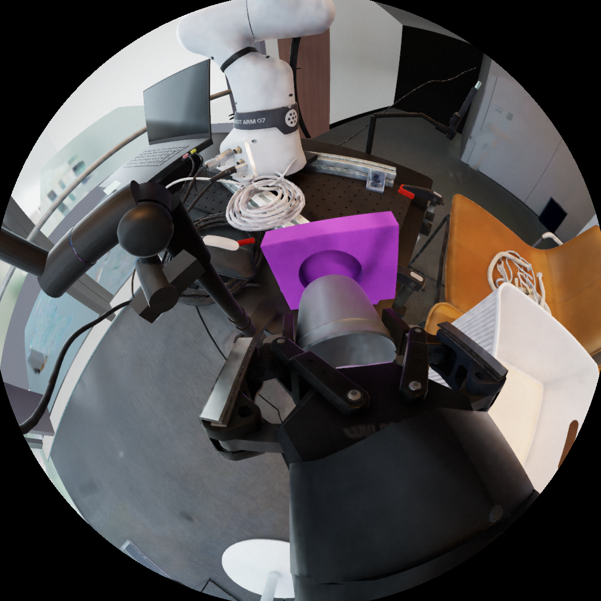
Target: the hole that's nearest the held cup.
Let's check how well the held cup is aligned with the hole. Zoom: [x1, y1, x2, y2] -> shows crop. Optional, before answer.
[240, 180, 440, 380]
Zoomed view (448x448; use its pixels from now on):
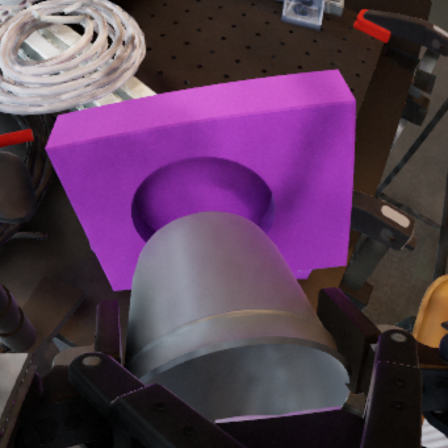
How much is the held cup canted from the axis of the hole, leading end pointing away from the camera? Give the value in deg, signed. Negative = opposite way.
6.5
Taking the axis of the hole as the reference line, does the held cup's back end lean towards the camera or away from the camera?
Towards
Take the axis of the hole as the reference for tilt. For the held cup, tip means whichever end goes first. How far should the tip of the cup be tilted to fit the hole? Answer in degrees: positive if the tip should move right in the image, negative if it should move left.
+8.3°
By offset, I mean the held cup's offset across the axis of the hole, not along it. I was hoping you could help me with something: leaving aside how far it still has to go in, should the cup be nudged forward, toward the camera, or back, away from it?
forward
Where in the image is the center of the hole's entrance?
(203, 215)
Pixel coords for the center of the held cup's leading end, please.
(204, 264)
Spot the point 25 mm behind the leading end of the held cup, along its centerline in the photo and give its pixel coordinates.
(214, 307)
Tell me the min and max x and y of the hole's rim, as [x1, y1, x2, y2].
[131, 157, 275, 262]
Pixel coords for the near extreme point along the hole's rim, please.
(201, 156)
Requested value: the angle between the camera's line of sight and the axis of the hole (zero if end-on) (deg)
43.2
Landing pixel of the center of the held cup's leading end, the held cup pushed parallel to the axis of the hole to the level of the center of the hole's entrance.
(203, 219)
